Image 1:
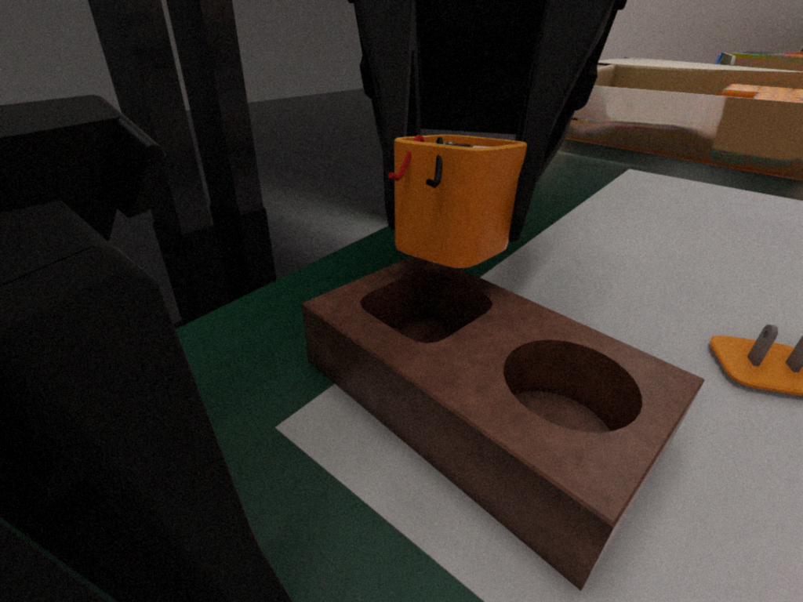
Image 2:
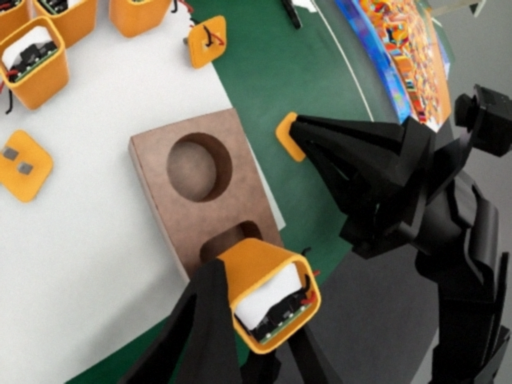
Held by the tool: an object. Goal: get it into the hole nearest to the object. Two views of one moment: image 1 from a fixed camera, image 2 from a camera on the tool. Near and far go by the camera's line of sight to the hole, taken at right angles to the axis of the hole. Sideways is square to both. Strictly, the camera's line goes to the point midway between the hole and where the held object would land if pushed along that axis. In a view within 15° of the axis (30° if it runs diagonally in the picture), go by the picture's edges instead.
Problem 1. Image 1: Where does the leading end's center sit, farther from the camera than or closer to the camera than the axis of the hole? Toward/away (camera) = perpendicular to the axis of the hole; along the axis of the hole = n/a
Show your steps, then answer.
Image 1: leading end at (451, 249), hole at (426, 302)
Image 2: leading end at (238, 275), hole at (237, 259)
Let g be the gap along the axis, d the offset away from image 1's camera, and s the offset to the right in image 1
s ≈ 6.9 mm
In image 1 it looks 17.9 mm out along the axis: 0.84 g + 0.54 d - 0.01 s = 17.9
In image 2 it looks 6.7 mm across the axis (down is positive): 1.0 d - 0.02 s = 6.7
Solving: g = 17.0 mm, d = 6.8 mm
So: Farther

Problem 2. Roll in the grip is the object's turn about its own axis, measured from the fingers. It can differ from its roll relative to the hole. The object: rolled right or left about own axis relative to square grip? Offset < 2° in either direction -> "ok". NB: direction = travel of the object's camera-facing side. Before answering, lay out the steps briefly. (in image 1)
Across its leading end, its midline runs from (416, 240) to (490, 260)
Square in the fingers, that would run from (408, 245) to (495, 253)
So it's rolled about 29° left
So: Left

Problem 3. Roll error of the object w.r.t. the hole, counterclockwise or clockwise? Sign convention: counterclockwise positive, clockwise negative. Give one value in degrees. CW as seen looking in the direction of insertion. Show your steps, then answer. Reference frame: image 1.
Across its leading end, its midline runs from (416, 240) to (490, 260)
Matched to the hole, that would run from (419, 239) to (487, 261)
So it's rolled about 7° counterclockwise
So: 7

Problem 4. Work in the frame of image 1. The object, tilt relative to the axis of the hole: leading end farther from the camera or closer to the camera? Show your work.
If it were straight, the object would be seen about 65° from end-on
It's seen about 72° from end-on
Its tail end leans 72 - 65 = 7° farther from the camera, so its leading end points closer to the camera
So: Closer

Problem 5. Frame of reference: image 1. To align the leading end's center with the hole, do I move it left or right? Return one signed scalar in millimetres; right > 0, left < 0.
-6.9

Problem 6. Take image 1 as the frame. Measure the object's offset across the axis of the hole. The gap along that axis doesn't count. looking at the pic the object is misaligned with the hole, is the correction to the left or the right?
to the left
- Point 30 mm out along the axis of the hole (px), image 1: (432, 218)
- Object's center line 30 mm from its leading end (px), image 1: (460, 154)
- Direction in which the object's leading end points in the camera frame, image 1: [-0.04, 0.90, 0.43]
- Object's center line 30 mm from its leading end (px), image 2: (274, 304)
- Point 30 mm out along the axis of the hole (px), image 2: (271, 272)
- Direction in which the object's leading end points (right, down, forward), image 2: [-0.50, -0.07, 0.87]
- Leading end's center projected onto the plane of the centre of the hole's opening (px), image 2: (222, 266)
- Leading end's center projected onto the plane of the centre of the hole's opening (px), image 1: (447, 293)

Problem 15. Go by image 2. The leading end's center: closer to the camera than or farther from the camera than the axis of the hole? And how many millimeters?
Closer, 6.7 mm

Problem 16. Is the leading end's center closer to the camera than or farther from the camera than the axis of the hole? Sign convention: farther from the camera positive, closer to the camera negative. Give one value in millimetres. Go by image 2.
-6.7

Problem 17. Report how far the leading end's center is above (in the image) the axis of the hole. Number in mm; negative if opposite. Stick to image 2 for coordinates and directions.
-7.0

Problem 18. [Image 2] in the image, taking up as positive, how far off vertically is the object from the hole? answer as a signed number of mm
-7.0 mm
